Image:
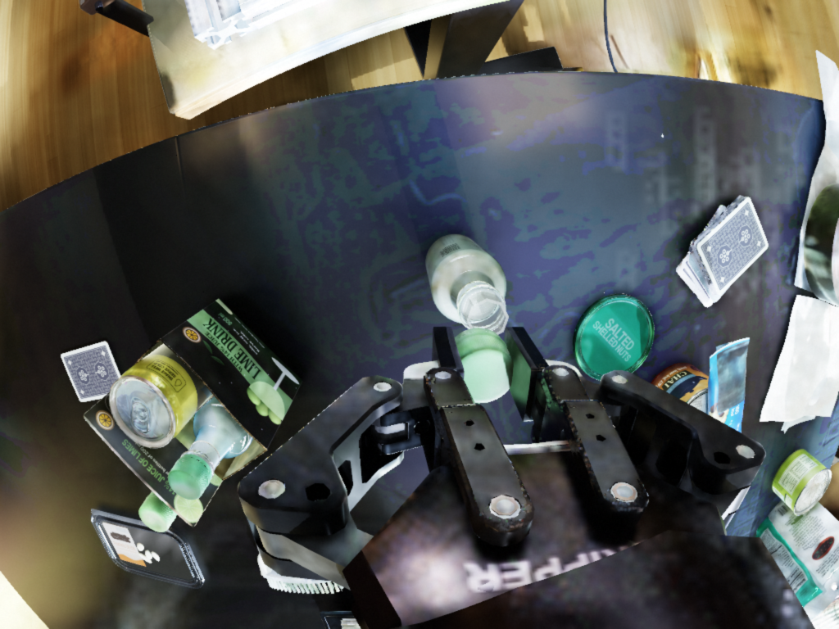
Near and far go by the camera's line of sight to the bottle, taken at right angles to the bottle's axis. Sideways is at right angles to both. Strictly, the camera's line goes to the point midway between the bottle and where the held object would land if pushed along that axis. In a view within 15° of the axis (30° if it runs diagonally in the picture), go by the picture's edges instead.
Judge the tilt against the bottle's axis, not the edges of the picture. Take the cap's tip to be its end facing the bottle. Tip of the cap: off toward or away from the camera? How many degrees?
Toward, 4.4°
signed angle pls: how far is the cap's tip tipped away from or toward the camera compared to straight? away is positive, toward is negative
-4.4°
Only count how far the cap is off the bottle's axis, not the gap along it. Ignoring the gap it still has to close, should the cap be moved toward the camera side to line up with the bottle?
Yes
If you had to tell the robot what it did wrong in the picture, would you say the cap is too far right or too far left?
I'd say it's too far left.
